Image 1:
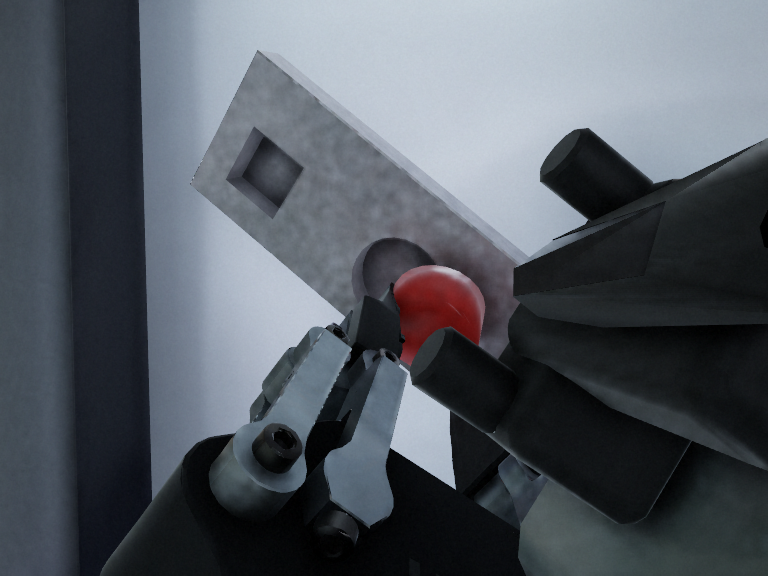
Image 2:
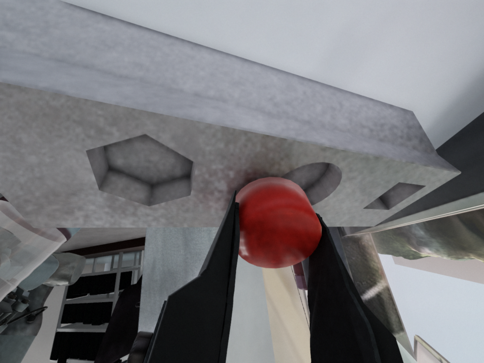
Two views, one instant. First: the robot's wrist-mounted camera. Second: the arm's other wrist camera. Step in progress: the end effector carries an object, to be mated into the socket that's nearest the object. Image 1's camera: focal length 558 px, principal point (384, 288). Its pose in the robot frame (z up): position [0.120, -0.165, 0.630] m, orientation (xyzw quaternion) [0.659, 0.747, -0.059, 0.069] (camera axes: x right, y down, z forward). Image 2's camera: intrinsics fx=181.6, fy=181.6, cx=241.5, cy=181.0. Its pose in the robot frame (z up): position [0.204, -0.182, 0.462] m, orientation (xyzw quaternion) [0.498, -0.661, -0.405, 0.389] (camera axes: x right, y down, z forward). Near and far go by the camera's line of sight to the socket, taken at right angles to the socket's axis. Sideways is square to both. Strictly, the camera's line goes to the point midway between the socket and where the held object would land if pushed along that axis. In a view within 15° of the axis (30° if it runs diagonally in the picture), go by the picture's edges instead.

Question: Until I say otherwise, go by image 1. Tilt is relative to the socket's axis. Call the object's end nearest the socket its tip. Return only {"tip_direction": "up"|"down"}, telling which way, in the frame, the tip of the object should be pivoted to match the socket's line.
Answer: {"tip_direction": "down"}

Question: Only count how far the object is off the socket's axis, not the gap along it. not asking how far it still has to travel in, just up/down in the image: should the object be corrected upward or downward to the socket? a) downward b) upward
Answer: b

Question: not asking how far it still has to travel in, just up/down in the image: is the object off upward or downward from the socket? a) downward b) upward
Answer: a

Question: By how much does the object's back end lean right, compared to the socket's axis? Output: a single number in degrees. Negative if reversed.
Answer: 4

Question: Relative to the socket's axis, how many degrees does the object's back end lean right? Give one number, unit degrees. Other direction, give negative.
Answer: 4
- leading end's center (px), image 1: (437, 303)
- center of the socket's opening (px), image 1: (395, 284)
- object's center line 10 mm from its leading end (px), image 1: (432, 323)
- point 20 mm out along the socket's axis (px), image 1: (375, 302)
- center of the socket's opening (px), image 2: (303, 190)
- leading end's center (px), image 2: (269, 209)
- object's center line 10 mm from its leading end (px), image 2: (273, 226)
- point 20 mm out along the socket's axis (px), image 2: (325, 232)
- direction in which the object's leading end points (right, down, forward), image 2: [0.00, -0.52, 0.86]
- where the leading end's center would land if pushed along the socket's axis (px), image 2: (266, 198)
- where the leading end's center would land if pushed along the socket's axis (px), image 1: (442, 298)

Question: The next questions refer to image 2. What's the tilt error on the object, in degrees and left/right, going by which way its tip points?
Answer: 2° right

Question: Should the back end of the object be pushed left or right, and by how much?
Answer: Right, 2°
